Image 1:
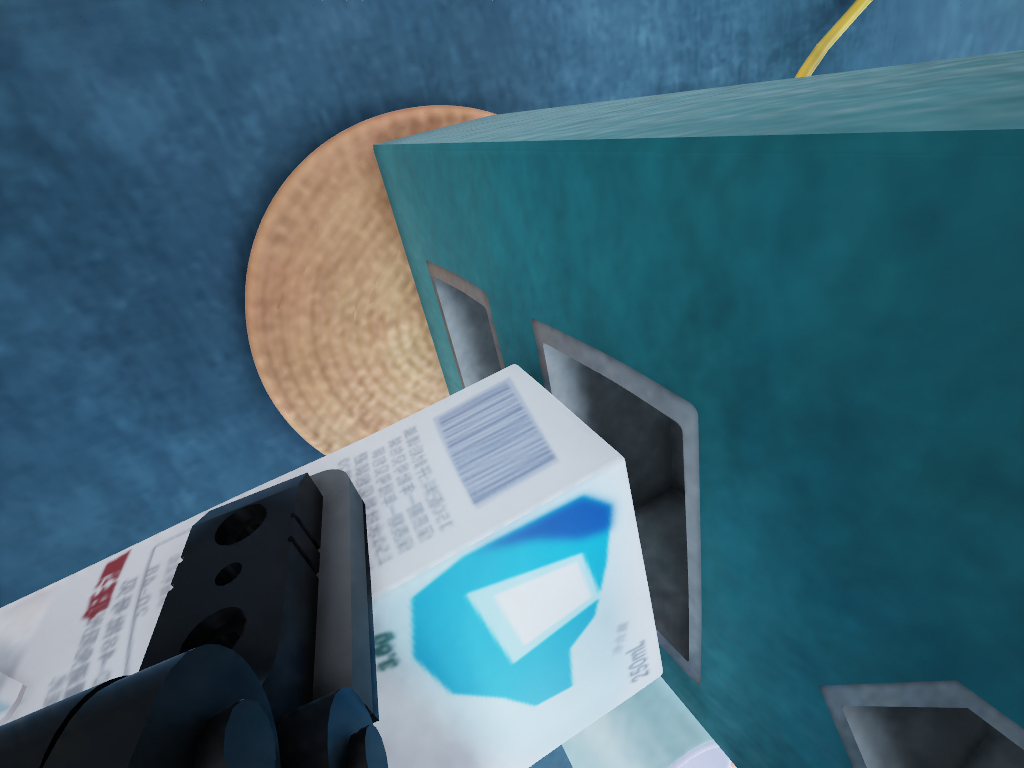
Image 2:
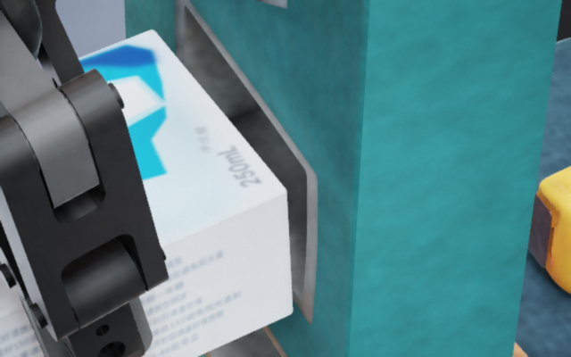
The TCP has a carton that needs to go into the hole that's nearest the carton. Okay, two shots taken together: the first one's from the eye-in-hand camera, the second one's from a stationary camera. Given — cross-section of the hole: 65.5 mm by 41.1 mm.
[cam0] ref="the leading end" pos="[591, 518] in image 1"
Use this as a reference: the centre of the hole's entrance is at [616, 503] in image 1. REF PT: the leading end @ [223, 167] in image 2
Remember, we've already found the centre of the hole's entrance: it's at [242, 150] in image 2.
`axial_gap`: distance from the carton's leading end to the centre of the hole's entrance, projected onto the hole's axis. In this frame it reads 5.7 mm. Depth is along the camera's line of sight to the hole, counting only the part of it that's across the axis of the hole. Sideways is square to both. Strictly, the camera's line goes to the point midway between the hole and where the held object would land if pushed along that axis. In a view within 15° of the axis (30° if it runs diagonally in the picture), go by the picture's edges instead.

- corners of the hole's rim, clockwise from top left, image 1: [541, 338], [685, 424], [689, 666], [579, 544]
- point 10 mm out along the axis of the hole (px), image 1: [577, 526]
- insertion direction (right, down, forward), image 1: [0.86, -0.39, 0.32]
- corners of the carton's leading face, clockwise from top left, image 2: [153, 23], [289, 189], [295, 314], [166, 148]
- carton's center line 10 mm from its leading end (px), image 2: [185, 183]
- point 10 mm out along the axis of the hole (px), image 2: [203, 163]
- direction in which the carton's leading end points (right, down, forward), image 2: [0.87, -0.37, 0.33]
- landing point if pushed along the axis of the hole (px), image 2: [246, 160]
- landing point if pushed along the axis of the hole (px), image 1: [612, 505]
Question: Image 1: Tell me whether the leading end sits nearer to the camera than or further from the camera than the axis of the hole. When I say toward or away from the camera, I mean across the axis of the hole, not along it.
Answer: further
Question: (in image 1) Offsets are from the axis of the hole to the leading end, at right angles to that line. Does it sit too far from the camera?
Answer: Yes.
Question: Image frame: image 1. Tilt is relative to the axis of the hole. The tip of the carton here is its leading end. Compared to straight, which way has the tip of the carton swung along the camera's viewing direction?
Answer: Toward the camera
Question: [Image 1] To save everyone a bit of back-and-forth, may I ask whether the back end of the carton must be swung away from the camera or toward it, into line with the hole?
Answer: Toward
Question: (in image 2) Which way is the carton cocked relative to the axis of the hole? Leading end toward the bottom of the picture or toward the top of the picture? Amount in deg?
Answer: up, 5°
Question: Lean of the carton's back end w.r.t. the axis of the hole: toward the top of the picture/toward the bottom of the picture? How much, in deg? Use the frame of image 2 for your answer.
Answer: down, 5°
